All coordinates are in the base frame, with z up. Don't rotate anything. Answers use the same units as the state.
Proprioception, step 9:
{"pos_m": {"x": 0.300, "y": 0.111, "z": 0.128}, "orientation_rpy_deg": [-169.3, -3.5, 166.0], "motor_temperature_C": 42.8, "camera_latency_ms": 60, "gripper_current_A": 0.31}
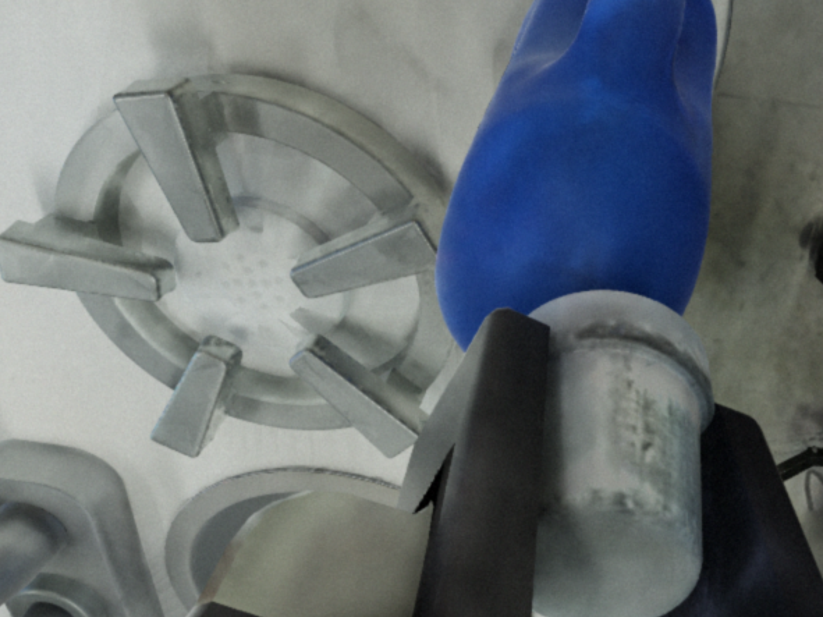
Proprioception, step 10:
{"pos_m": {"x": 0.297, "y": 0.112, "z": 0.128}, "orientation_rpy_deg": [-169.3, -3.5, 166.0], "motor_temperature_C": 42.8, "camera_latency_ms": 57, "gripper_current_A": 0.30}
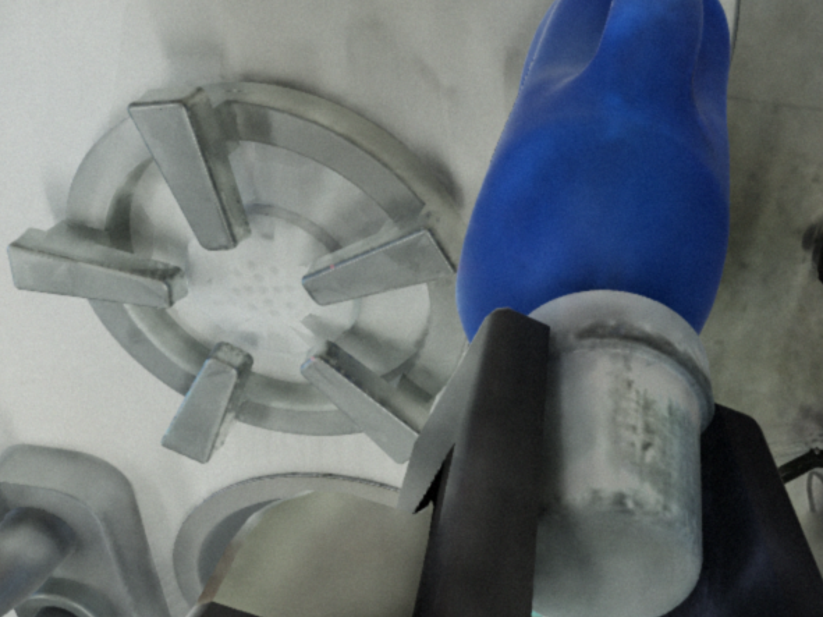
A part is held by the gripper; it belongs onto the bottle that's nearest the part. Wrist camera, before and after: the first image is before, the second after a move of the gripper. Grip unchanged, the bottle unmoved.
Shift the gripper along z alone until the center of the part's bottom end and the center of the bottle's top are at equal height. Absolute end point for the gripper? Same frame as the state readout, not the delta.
{"x": 0.297, "y": 0.112, "z": 0.124}
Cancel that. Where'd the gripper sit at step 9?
{"x": 0.300, "y": 0.111, "z": 0.128}
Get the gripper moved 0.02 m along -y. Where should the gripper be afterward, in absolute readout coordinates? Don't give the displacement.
{"x": 0.297, "y": 0.092, "z": 0.128}
